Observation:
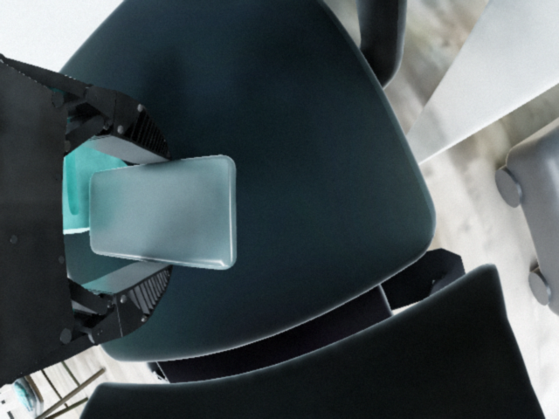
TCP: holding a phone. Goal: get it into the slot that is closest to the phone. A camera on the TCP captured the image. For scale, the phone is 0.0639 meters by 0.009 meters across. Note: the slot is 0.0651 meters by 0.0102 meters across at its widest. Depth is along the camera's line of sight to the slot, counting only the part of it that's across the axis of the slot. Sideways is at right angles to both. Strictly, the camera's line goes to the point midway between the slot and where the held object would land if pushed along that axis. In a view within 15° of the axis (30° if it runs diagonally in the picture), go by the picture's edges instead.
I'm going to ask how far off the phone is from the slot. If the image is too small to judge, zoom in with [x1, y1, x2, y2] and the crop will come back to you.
[0, 80, 240, 320]
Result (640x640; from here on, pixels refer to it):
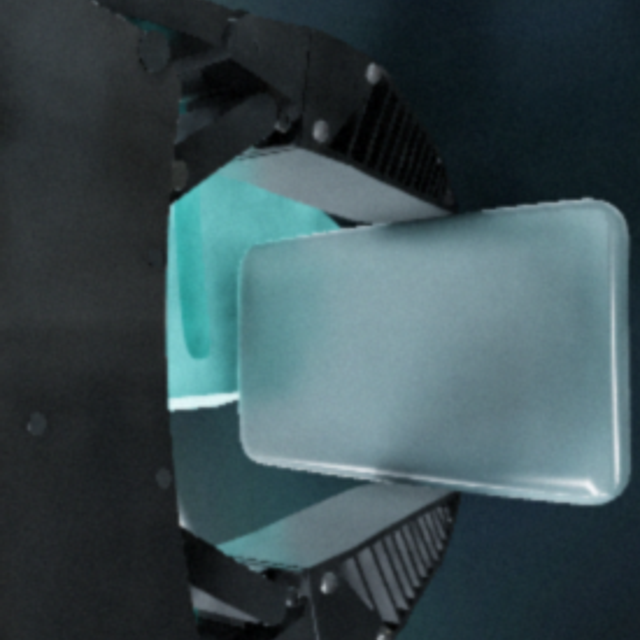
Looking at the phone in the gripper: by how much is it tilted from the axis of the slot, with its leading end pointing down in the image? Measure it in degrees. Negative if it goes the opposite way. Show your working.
Leading end at (243, 353)
50 mm back along its center line: (350, 352)
If it were straight, that would be at (347, 313)
The difference has a component of 36.0 px down in the image
At about 3.83 px/mm, that's 36.0 / 3.83 = 9.4 mm
Its back end leans asin(9.4 / 50) = 11° that way, so its leading end points up in the image
So: -11
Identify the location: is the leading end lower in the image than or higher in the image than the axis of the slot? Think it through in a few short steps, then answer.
Leading end at (243, 353), slot at (189, 252)
Gap along the axis ≈ 7.7 mm
Pushed straight in, it lands at (230, 358)
Its miss has a component of 112.9 px down in the image
Scale that way ≈ 3.26 px/mm
Offset = 112.9 / 3.26 = 34.6 mm
So: Lower
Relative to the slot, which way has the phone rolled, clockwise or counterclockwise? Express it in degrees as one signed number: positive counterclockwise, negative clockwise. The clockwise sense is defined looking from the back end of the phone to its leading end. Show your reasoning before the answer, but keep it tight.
Across its leading end, its midline runs from (245, 258) to (246, 447)
Matched to the slot, that would run from (243, 258) to (248, 447)
So it's rolled about 1° clockwise
So: -1
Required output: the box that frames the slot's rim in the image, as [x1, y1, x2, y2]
[173, 152, 210, 359]
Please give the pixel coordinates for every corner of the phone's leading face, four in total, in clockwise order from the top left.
(237, 257), (253, 259), (254, 446), (238, 448)
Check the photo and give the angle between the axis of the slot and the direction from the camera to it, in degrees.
35°
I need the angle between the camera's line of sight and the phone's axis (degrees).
35°
